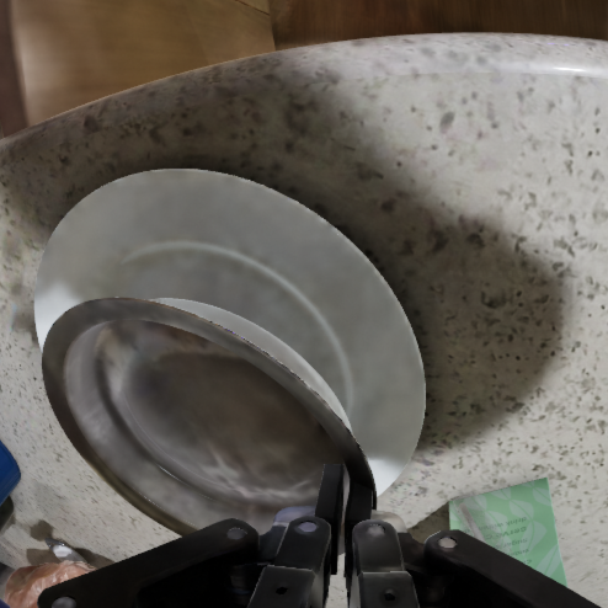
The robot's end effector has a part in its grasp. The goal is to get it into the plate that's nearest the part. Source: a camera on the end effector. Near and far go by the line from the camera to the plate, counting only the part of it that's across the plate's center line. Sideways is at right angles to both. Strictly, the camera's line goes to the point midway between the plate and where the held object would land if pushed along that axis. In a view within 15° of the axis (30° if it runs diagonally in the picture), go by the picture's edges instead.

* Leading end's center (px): (214, 421)
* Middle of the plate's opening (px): (194, 387)
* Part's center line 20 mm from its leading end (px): (193, 456)
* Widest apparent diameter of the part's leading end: 282 px
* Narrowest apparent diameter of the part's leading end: 170 px
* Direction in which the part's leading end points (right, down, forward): [0.28, -0.55, 0.78]
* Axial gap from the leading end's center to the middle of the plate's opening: 37 mm
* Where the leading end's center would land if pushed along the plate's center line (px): (244, 369)

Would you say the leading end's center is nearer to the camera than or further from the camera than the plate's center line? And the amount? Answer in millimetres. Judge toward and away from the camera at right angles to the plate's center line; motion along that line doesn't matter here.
Nearer, 29 mm
